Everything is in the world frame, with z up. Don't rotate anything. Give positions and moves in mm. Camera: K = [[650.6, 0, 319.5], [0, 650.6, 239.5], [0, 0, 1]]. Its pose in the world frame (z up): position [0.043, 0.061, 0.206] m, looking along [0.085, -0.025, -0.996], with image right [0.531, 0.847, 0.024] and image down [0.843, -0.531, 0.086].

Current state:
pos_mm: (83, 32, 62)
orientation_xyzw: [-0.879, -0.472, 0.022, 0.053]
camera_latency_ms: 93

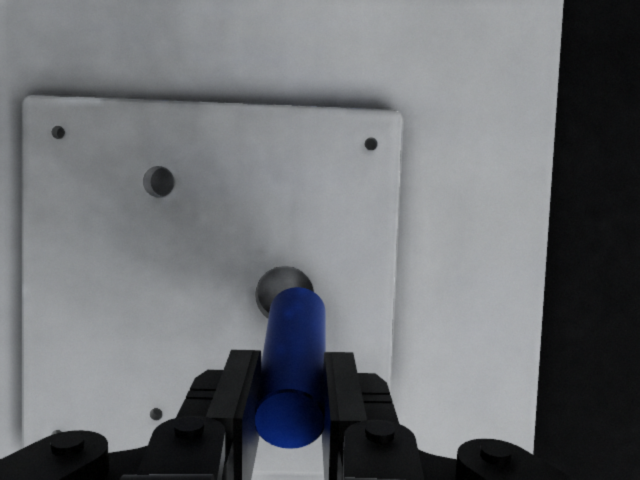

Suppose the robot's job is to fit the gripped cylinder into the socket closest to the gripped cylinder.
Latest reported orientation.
[-0.879, -0.472, 0.022, 0.053]

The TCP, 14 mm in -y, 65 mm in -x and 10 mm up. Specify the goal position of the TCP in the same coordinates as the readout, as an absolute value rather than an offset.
(18, 18, 72)

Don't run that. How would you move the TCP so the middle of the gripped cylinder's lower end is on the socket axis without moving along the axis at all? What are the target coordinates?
(78, 31, 62)
